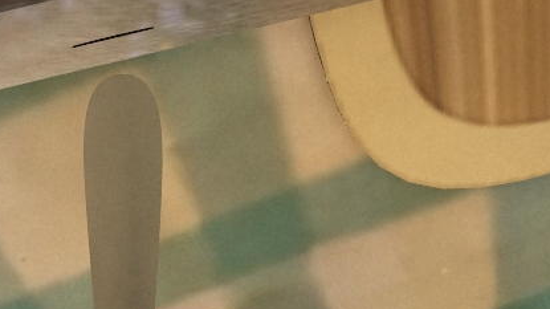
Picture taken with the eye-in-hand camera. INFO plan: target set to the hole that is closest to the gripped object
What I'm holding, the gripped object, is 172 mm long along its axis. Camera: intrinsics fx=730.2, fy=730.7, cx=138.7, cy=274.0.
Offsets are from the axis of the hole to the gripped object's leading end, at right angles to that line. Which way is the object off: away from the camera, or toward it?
toward
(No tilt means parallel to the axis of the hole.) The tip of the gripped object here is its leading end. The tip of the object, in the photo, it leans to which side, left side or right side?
right
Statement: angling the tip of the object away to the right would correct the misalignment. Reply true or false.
false
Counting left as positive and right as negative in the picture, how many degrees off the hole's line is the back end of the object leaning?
13°
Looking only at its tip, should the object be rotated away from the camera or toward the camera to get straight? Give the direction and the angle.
Away from the camera, 6°
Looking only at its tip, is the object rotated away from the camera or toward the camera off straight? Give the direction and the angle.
Toward the camera, 6°
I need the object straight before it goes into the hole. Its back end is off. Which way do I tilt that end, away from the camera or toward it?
Toward the camera.
